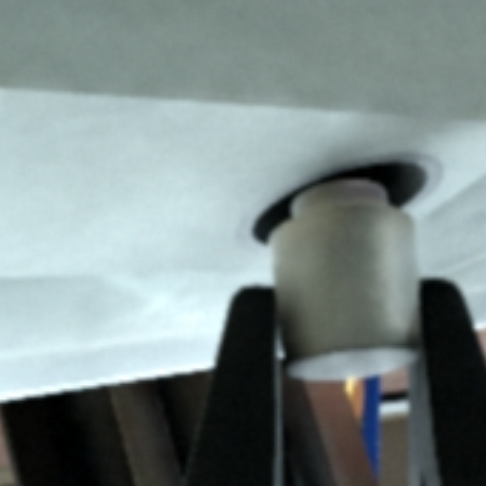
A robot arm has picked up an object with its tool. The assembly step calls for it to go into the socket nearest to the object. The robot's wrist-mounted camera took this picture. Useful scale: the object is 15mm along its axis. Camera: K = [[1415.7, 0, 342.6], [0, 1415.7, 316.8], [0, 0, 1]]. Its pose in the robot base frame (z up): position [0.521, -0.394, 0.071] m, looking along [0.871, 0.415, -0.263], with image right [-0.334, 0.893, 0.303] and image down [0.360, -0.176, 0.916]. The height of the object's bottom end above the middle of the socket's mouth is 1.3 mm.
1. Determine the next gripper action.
Swing the object's tail end 11 deg right, pivoting on its leading end. Move the object 6.4 mm away from the camera. Then slide it straight in.
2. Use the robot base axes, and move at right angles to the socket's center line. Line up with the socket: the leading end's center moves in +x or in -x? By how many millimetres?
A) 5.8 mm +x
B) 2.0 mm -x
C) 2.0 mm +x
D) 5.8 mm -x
A
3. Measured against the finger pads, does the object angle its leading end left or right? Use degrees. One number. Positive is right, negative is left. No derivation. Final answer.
-5
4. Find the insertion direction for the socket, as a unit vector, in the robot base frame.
[0.00, 0.00, -1.00]
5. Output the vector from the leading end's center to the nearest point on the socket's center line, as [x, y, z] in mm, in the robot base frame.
[5.8, 2.8, 0.0]
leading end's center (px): (338, 195)
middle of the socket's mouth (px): (340, 206)
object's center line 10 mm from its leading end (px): (352, 309)
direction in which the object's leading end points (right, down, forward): [-0.11, -0.96, 0.26]
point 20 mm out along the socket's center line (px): (411, 417)
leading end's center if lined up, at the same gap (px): (344, 219)
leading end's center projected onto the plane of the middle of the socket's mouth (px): (333, 180)
